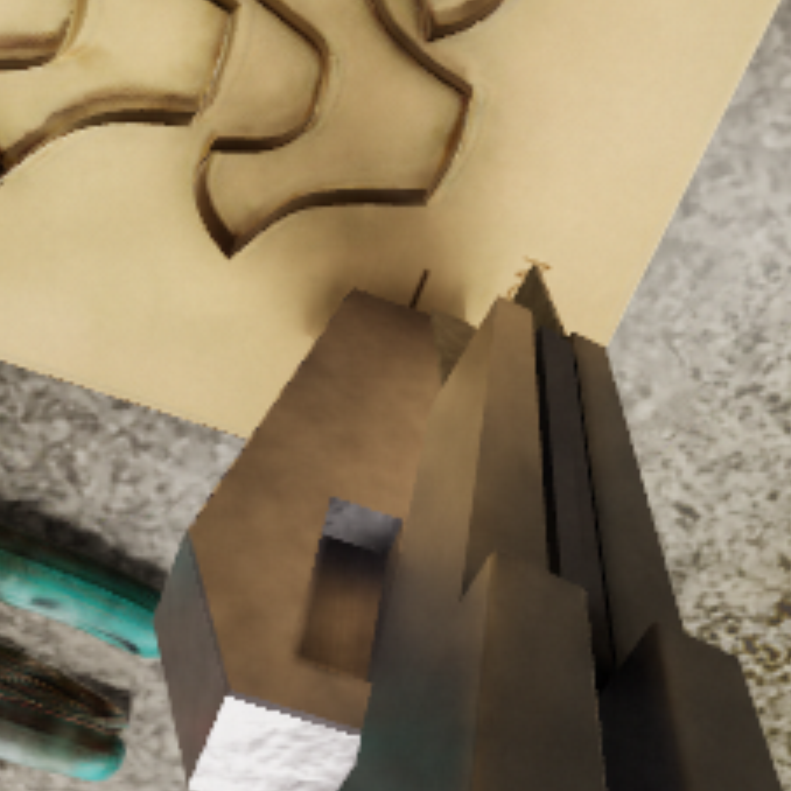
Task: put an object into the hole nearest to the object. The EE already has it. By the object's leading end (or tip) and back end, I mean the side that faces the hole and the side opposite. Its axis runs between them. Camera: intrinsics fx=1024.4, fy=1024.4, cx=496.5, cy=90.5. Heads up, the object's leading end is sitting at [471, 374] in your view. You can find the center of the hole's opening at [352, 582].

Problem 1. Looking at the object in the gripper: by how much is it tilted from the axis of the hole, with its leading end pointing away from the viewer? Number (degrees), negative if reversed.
-12

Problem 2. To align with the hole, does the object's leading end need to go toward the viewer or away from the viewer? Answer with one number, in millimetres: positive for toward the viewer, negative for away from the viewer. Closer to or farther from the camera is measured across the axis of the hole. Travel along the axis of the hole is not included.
0

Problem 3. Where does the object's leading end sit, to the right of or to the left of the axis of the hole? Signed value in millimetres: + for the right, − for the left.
+3

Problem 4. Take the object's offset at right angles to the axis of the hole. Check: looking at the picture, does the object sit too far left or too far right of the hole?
Too far right

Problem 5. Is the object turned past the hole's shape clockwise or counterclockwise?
counterclockwise

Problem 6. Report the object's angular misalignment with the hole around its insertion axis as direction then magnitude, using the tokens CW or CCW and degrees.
CCW 5

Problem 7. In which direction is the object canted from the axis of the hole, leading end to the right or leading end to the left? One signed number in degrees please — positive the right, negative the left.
-5

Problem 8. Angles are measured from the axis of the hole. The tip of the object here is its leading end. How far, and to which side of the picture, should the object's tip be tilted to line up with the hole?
5° to the right

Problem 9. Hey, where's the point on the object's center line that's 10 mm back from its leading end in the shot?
[512, 303]

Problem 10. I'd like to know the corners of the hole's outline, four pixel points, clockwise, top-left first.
[331, 495], [403, 519], [378, 685], [290, 657]

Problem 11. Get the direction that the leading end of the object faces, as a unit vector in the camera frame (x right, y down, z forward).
[-0.49, 0.86, 0.15]

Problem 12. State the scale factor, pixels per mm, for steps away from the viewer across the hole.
6.2

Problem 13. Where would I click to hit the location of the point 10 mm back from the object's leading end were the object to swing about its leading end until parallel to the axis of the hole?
[502, 307]

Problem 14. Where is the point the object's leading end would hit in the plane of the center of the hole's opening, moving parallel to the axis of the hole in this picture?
[369, 593]

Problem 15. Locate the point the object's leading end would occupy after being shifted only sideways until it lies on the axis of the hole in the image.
[452, 363]
